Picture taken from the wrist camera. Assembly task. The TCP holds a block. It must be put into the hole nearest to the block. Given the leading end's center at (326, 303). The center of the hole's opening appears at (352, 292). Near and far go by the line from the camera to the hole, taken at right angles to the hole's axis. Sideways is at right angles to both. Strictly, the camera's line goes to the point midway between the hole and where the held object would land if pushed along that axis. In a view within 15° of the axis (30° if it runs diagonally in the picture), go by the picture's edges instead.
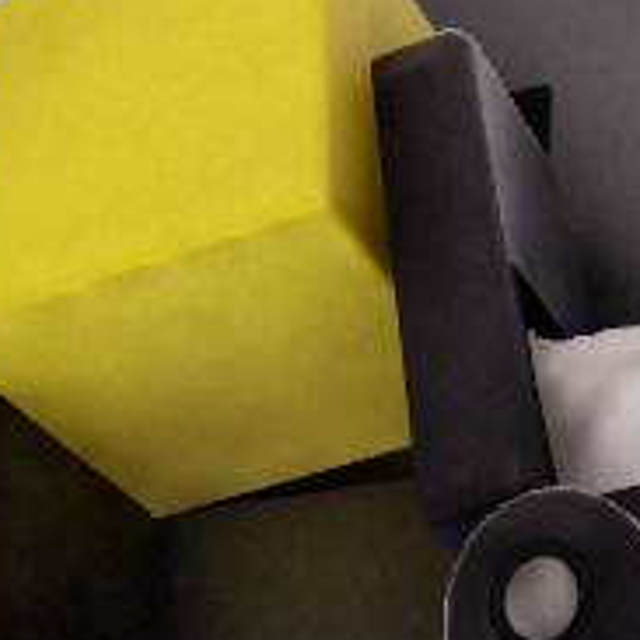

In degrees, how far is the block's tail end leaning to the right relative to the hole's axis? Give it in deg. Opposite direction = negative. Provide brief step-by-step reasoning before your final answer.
Leading end at (326, 303)
20 mm back along its center line: (203, 164)
If it were straight, that would be at (207, 165)
The difference has a component of 3.6 px to the left
At about 14.03 px/mm, that's 3.6 / 14.03 = 0.3 mm
Its tail end leans asin(0.3 / 20) = 1° that way, so its leading end points to the right
Answer: -1
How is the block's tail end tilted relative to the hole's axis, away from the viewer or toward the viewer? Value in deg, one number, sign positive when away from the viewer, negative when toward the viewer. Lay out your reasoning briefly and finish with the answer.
If it were straight, the block would be seen about 41° from end-on
It's seen about 42° from end-on
Its tail end leans 42 - 41 = 1° away from the viewer, so its leading end points toward the viewer
Answer: 1
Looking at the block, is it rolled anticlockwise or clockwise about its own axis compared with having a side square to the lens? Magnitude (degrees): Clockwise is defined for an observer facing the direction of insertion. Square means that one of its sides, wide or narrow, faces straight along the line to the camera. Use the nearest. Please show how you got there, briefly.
Across its leading end, its midline runs from (164, 350) to (497, 253)
Square to the camera, that would run from (185, 432) to (462, 177)
So it's rolled about 34° clockwise
Answer: 34° clockwise
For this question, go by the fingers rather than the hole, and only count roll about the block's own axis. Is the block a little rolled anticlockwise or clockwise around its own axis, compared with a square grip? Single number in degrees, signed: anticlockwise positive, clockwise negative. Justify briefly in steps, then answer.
Across its leading end, its midline runs from (164, 350) to (497, 253)
Square in the fingers, that would run from (164, 362) to (496, 240)
So it's rolled about 5° clockwise
Answer: -5
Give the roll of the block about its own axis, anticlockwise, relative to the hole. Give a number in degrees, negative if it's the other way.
7
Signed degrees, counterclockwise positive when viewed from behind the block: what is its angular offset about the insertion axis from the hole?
+7
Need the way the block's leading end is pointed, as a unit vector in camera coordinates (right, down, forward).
[0.42, 0.62, 0.66]
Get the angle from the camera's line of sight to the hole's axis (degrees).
40
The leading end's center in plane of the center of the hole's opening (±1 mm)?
yes
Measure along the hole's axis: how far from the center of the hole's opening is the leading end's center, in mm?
1.0 mm
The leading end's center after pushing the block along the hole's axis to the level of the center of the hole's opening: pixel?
(331, 308)
